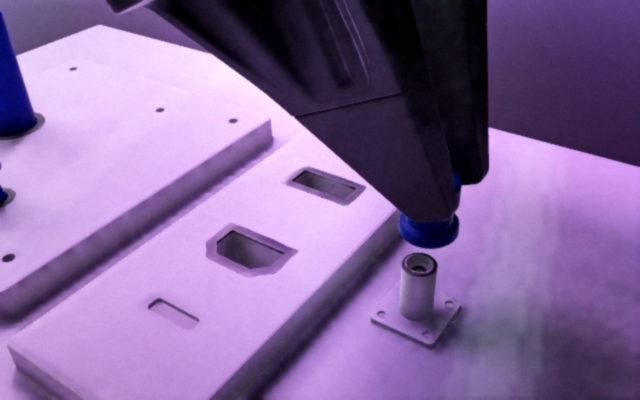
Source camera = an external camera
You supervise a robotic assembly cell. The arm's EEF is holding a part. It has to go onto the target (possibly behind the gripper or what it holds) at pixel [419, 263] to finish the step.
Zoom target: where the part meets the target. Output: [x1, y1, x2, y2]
[350, 160, 480, 290]
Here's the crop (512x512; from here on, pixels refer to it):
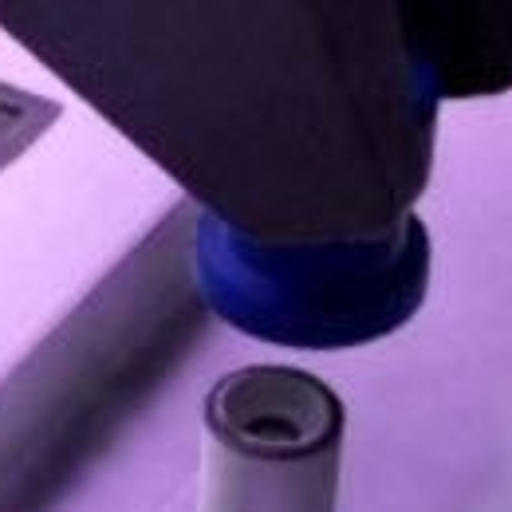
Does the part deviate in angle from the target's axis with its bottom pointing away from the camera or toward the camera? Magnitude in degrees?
away, 2 degrees
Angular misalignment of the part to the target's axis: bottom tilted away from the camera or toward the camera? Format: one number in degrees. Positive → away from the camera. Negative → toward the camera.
+2
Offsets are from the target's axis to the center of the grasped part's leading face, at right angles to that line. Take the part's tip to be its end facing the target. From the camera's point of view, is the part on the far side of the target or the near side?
The far side
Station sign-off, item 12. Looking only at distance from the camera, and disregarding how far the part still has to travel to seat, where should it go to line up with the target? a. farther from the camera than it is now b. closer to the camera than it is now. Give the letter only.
b
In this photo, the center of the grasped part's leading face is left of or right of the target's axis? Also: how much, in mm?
right, 1.5 mm
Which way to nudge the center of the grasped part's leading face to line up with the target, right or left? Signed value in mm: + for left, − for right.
+1.5
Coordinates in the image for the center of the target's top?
(273, 406)
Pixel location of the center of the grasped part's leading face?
(308, 279)
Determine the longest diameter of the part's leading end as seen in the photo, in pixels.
236 px
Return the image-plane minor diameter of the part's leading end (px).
148 px
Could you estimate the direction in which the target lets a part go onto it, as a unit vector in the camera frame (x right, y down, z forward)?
[0.03, 0.82, 0.57]
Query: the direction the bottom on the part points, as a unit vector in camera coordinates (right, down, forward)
[0.04, 0.80, 0.59]
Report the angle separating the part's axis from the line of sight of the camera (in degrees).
51 degrees
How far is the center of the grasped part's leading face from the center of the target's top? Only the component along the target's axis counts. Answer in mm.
2.8 mm
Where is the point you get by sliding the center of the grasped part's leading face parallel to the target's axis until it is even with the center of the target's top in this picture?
(305, 315)
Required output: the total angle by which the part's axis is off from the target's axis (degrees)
2 degrees
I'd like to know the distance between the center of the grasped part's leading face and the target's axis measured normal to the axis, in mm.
9.1 mm
